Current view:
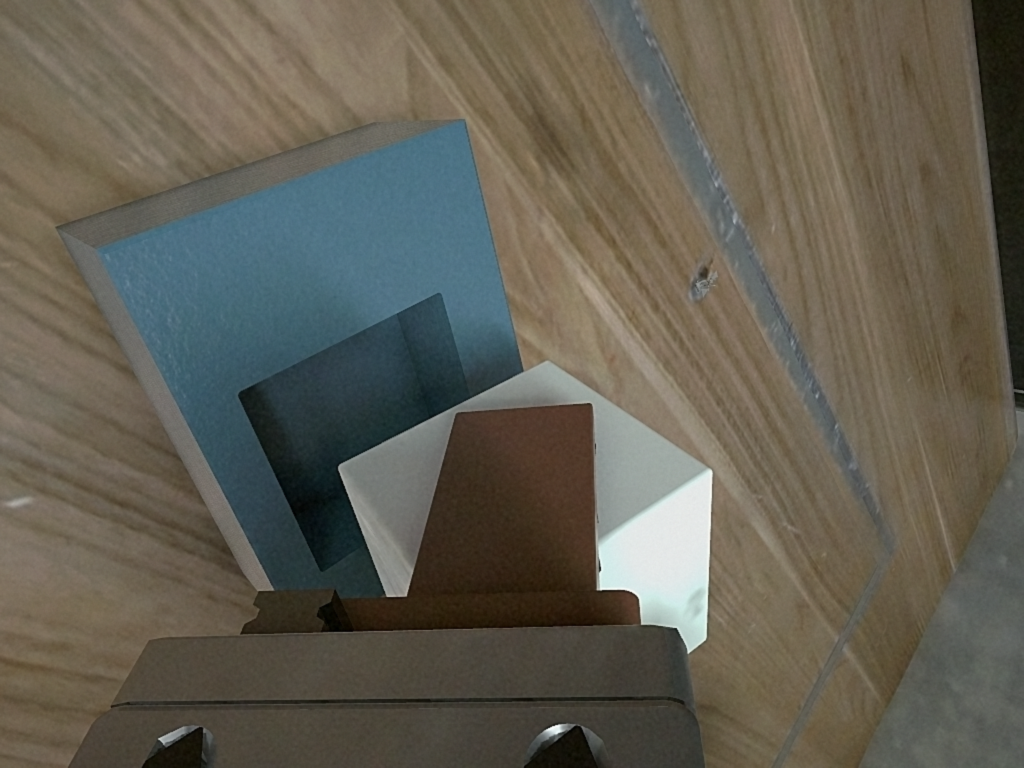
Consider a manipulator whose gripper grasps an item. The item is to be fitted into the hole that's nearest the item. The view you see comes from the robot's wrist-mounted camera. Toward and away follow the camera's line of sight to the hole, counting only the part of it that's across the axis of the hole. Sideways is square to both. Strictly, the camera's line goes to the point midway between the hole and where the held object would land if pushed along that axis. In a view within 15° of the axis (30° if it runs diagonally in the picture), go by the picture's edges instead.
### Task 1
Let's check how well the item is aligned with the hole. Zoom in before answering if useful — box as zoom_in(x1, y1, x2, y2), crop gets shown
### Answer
zoom_in(100, 140, 670, 710)
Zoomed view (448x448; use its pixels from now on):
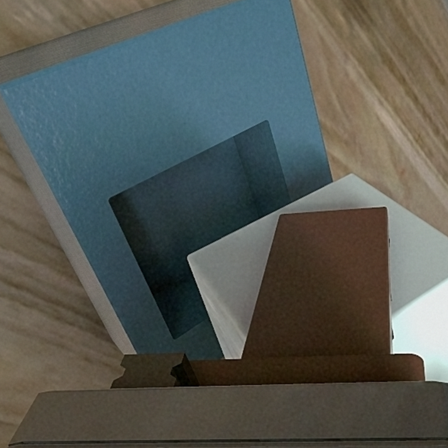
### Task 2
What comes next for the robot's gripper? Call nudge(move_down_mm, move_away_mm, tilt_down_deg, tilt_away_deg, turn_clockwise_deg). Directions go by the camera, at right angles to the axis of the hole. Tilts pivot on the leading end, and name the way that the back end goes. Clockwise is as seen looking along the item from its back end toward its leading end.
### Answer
nudge(-1.5, -10.0, -11, -2, 0)
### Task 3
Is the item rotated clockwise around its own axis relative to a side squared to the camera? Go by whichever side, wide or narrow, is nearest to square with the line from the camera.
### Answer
Yes
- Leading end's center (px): (290,277)
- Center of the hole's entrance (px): (221,229)
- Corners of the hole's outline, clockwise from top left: (107,199), (267,119), (305,251), (173,340)
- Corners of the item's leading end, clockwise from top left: (185,254), (352,171), (368,293), (232,377)
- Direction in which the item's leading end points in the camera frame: [-0.55, -0.42, 0.72]
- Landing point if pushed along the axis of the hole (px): (239,245)
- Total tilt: 11 degrees
